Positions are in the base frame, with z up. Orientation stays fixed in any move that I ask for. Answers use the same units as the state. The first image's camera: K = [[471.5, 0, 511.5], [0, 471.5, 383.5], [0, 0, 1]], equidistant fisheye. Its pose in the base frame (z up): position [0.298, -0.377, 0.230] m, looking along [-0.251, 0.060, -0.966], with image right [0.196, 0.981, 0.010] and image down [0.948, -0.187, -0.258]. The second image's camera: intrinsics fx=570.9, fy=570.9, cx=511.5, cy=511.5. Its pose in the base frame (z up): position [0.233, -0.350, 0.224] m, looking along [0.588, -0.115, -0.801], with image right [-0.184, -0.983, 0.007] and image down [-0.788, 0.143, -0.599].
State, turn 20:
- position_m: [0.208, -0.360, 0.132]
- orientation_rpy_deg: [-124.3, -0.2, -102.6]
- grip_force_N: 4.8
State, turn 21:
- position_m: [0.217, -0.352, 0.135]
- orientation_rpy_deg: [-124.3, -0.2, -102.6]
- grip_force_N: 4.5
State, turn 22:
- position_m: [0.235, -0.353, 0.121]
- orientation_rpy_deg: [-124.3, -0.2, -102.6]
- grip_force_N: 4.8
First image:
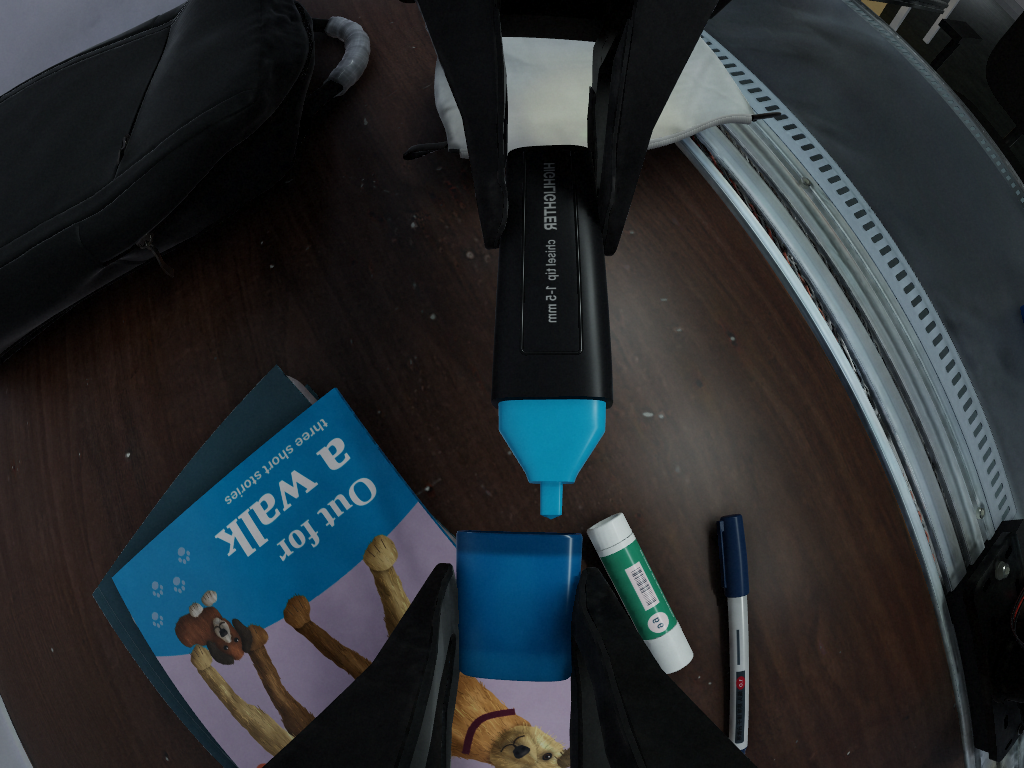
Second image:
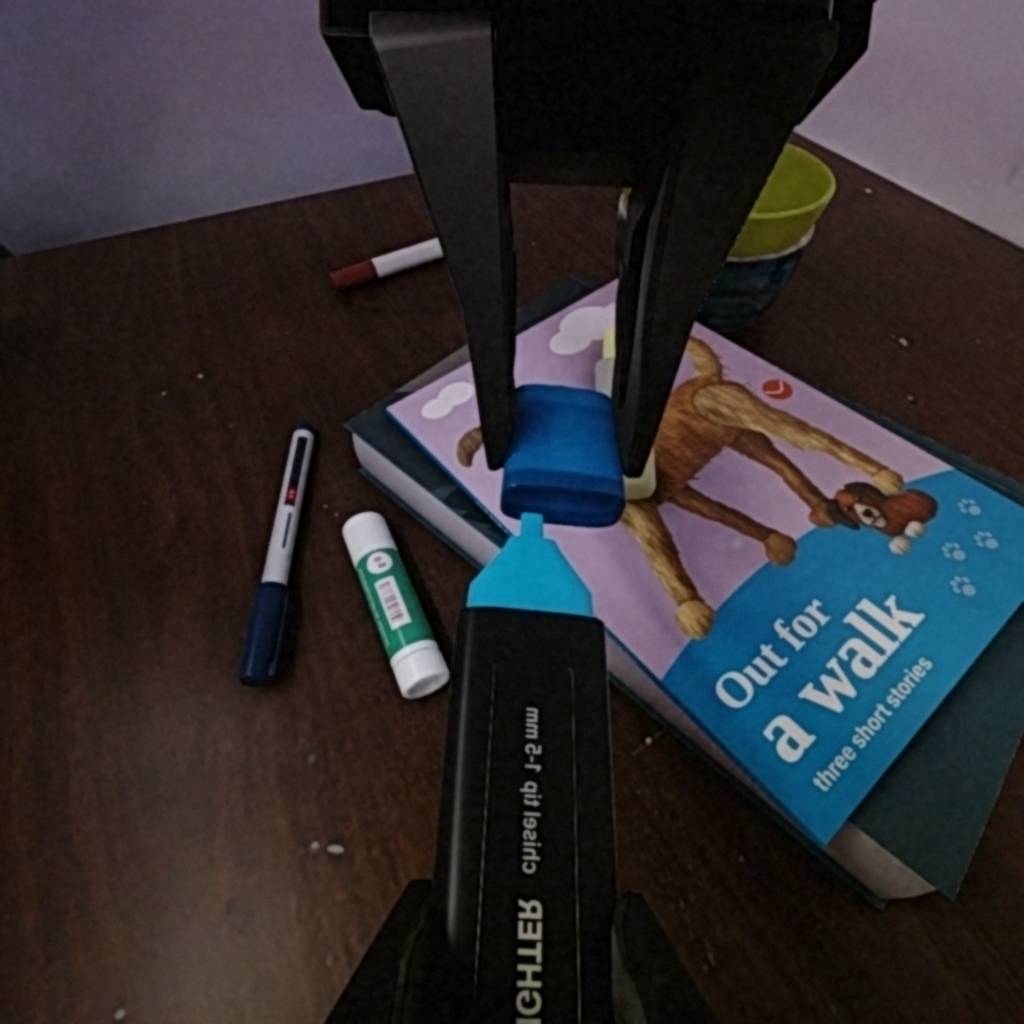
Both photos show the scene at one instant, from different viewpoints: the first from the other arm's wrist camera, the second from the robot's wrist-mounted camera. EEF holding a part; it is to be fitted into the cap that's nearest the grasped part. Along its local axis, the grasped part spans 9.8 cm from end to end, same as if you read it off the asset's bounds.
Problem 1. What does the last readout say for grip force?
4.8 N
